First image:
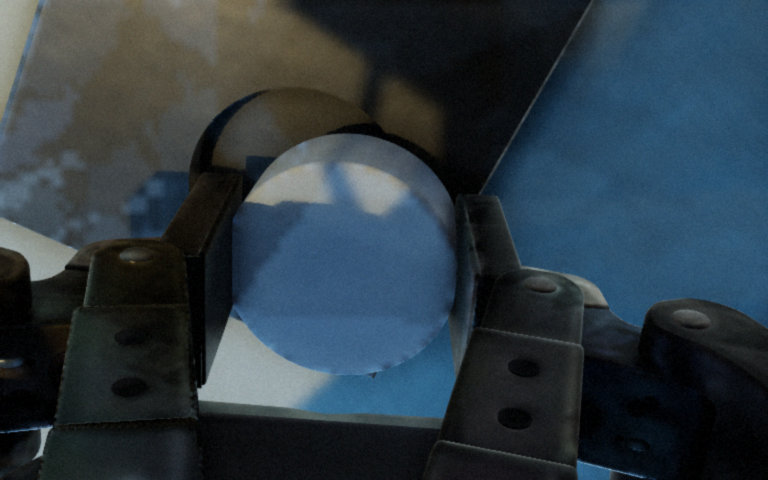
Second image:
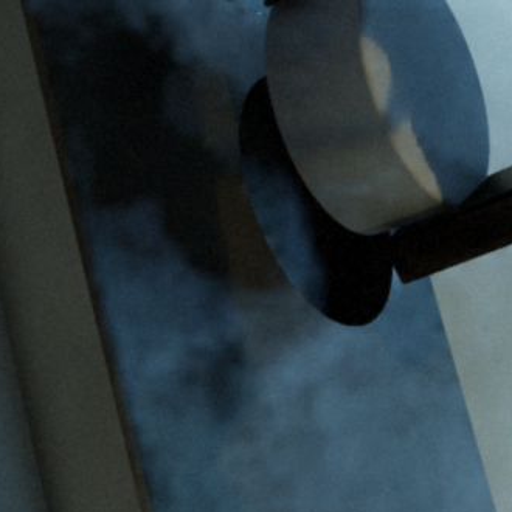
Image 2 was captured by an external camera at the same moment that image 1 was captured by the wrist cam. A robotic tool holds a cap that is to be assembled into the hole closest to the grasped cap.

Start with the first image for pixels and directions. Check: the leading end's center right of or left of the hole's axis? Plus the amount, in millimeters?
12 mm right
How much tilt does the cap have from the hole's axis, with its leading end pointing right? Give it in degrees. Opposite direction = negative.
3.9
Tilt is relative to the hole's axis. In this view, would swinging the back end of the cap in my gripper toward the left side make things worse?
Yes
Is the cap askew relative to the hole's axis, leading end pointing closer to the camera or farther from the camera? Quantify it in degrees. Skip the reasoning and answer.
1.1 deg farther
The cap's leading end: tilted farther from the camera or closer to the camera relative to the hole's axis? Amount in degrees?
1.1 deg farther
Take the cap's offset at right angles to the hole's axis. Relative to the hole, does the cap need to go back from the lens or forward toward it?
Forward toward the lens, 3 mm.
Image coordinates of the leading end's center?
(351, 238)
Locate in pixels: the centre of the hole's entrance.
(297, 193)
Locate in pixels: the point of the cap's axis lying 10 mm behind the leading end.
(343, 260)
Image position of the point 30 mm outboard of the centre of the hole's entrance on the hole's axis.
(272, 266)
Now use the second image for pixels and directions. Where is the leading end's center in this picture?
(340, 109)
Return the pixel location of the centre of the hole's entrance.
(321, 198)
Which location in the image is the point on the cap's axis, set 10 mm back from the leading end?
(397, 89)
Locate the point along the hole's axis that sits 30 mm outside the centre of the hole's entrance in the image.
(495, 127)
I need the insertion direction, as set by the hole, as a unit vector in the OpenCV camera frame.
[-0.83, 0.31, 0.47]
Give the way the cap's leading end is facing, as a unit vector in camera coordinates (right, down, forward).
[-0.84, 0.24, 0.49]
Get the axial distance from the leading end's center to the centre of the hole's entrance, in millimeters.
7
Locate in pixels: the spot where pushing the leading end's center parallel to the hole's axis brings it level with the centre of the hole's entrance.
(303, 126)
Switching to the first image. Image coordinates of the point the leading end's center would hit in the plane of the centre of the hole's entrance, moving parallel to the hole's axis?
(353, 222)
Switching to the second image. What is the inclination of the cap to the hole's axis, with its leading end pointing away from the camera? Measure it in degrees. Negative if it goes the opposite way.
1.5
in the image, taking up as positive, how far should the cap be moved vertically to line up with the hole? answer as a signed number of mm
-11 mm
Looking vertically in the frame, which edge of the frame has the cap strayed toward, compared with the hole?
The top edge
